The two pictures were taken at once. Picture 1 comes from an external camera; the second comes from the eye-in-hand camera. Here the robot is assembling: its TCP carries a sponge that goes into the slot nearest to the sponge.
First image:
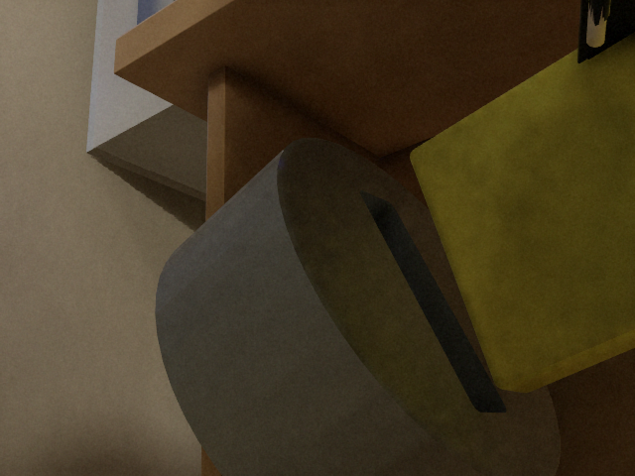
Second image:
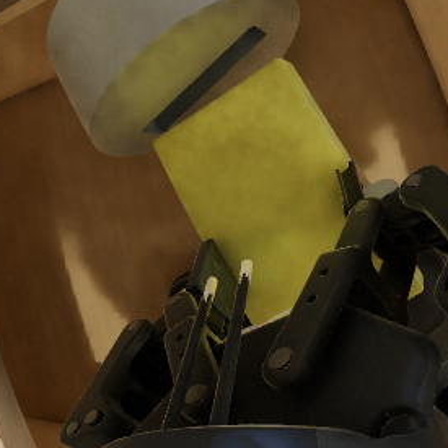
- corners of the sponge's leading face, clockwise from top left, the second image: (150,141), (278,55), (290,60), (170,140)
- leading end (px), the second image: (219,102)
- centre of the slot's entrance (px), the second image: (203,84)
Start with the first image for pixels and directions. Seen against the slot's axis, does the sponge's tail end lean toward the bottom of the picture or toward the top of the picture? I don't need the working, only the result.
down
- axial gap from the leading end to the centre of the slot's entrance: 12 mm
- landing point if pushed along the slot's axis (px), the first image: (428,293)
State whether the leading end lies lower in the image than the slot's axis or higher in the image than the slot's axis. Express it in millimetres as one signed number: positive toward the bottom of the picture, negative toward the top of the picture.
-1
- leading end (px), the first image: (461,269)
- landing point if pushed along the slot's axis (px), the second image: (204,83)
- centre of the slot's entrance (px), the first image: (429,295)
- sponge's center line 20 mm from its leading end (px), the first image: (527,235)
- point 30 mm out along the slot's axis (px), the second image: (241,135)
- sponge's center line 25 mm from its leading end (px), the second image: (246,151)
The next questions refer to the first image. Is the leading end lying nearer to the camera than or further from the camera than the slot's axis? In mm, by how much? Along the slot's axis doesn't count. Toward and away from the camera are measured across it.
1 mm further
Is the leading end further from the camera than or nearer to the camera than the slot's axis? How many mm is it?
1 mm further
